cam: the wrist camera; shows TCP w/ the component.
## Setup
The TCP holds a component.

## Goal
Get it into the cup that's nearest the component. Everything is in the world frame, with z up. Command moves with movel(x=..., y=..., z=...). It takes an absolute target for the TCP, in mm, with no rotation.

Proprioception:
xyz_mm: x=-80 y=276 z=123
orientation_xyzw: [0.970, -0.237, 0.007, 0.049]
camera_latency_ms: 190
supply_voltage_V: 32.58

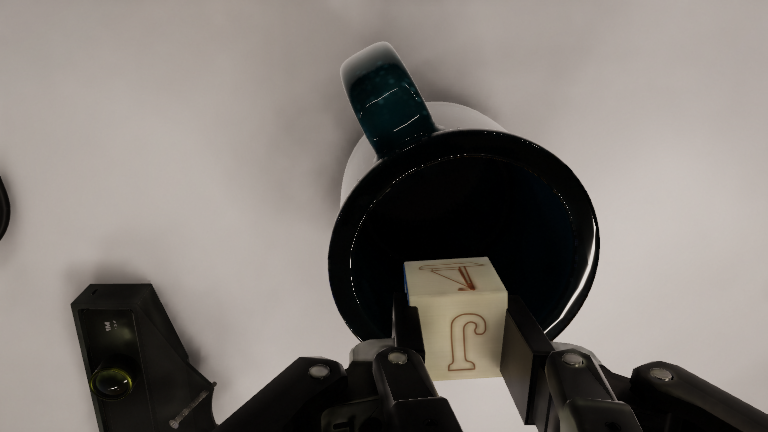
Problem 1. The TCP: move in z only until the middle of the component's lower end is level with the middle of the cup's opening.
movel(x=-80, y=276, z=110)
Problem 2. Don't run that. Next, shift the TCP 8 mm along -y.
movel(x=-80, y=268, z=123)
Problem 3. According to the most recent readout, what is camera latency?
190 ms
